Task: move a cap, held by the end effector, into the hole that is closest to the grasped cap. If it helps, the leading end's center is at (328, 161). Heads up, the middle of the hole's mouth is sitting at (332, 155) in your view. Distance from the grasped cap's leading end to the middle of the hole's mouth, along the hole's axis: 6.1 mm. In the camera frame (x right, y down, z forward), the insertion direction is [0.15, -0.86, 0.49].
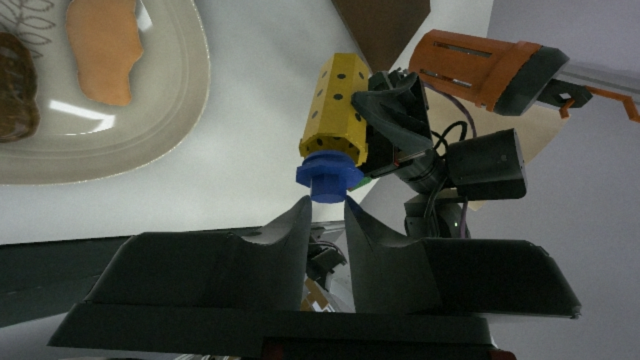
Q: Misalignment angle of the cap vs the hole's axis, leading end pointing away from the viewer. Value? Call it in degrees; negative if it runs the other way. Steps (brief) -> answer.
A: If it were straight, the cap would be seen about 54° from end-on
It's seen about 64° from end-on
Its back end leans 64 - 54 = 10° away from the viewer, so its leading end points toward the viewer
Answer: -10

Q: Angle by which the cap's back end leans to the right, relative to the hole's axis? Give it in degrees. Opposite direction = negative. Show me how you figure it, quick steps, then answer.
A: Leading end at (328, 161)
20 mm back along its center line: (328, 186)
If it were straight, that would be at (324, 184)
The difference has a component of 3.6 px to the right
At about 1.43 px/mm, that's 3.6 / 1.43 = 2.5 mm
Its back end leans asin(2.5 / 20) = 7° that way, so its leading end points to the left
Answer: 7

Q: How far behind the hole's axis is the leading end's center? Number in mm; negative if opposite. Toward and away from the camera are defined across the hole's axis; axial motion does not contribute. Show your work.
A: Leading end at (328, 161), hole at (332, 155)
Gap along the axis ≈ 6.1 mm
Pushed straight in, it lands at (329, 154)
Its miss has a component of 0.2 px away from the viewer
Scale that way ≈ 0.81 px/mm
Offset = 0.2 / 0.81 = 0.2 mm
Answer: 0.2
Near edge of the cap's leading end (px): (330, 149)
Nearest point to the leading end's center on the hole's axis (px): (331, 161)
